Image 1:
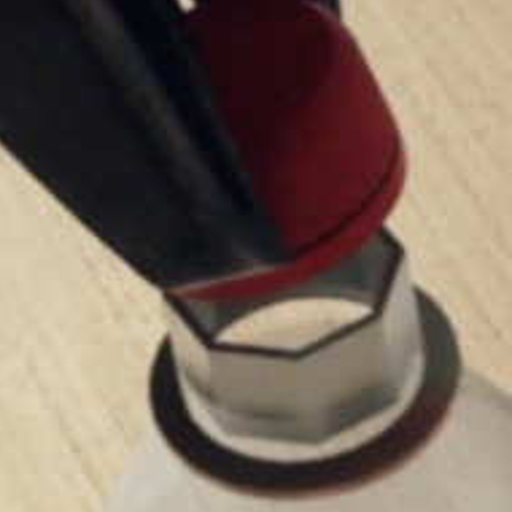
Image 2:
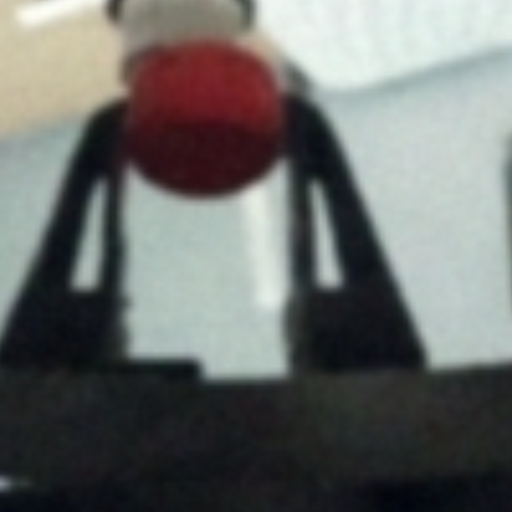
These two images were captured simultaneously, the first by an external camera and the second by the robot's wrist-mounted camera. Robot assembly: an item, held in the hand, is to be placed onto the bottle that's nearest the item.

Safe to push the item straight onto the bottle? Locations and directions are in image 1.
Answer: Not yet. Tilt the item's tail end 10° to the right and 7° nearer to the camera, pivoting on its leading end. Shift the item 0.006 m nearer to the camera. Then guide it straight on.
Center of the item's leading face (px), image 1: (266, 198)
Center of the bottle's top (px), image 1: (282, 271)
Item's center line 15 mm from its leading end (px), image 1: (218, 92)
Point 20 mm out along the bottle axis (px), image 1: (254, 136)
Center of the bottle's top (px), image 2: (177, 75)
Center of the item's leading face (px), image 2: (203, 93)
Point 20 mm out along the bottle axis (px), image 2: (172, 163)
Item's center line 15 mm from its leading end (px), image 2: (205, 153)
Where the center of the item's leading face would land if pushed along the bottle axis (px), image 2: (204, 71)
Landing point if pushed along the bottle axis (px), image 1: (273, 232)
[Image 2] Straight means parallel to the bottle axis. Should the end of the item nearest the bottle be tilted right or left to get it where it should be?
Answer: right
